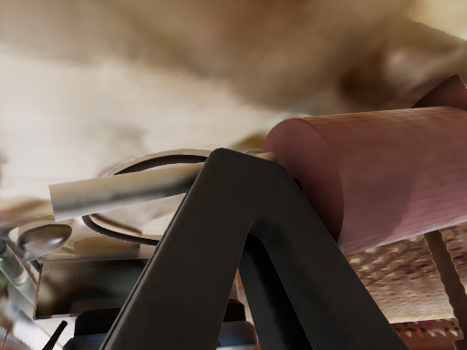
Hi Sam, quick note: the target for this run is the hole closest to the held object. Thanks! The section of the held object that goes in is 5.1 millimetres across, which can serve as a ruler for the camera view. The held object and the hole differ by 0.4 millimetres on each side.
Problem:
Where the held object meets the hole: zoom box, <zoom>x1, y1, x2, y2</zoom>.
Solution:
<zoom>110, 50, 380, 320</zoom>
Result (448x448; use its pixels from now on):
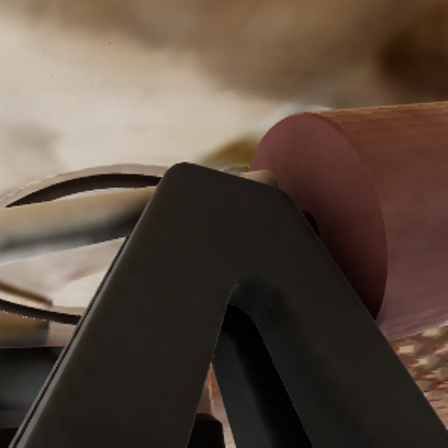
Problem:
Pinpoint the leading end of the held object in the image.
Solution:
[268, 187]
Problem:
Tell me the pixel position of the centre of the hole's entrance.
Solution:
[304, 234]
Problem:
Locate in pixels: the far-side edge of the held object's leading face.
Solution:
[259, 189]
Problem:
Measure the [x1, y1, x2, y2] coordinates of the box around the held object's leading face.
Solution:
[259, 169, 278, 204]
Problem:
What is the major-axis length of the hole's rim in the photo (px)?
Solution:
51
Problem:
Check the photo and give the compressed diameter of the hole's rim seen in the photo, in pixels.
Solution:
29
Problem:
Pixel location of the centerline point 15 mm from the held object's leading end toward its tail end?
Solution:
[151, 208]
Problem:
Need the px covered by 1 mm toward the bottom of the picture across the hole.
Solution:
8.7
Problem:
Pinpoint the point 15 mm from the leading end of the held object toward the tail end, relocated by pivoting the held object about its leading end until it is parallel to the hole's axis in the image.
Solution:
[150, 203]
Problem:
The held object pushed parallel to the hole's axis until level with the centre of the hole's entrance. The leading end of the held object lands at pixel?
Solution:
[283, 185]
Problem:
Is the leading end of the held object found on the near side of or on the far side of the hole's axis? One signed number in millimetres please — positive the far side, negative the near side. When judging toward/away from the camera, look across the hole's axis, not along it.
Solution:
3
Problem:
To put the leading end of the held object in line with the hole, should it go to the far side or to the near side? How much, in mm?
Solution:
3 mm to the near side
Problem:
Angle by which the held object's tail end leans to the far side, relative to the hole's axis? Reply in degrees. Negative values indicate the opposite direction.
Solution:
0.3
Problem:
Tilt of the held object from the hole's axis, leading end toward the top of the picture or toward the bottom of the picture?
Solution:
up
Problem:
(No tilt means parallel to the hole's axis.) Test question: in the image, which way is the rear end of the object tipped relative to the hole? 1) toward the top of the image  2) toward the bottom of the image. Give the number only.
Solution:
2
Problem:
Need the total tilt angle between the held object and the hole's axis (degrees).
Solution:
2.4
